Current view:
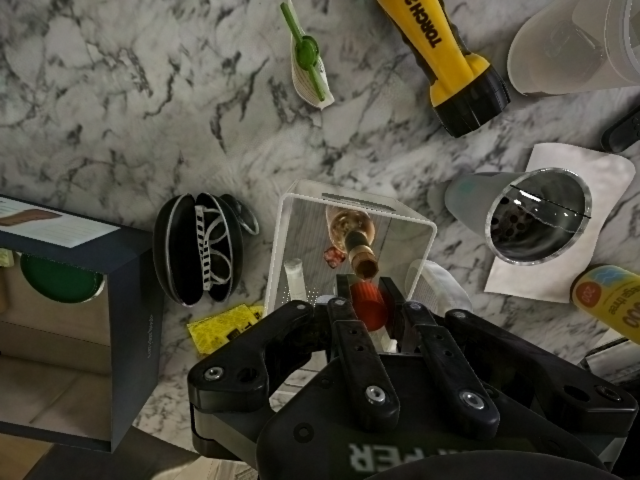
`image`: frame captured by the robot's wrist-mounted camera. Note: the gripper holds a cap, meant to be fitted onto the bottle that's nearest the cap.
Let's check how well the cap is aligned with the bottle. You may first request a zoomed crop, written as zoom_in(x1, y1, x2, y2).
zoom_in(300, 250, 410, 360)
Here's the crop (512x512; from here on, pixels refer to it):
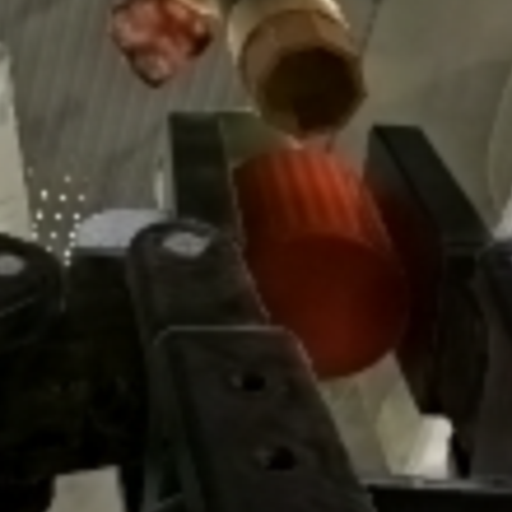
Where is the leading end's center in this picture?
(290, 219)
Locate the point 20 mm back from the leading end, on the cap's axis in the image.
(316, 316)
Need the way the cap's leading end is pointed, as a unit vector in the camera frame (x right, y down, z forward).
[0.00, -0.37, 0.93]
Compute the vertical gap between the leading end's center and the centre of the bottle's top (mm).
36 mm
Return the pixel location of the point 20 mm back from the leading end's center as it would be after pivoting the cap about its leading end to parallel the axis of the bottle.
(318, 314)
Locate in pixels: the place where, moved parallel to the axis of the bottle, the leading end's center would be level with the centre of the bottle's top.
(254, 94)
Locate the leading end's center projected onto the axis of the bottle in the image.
(358, 214)
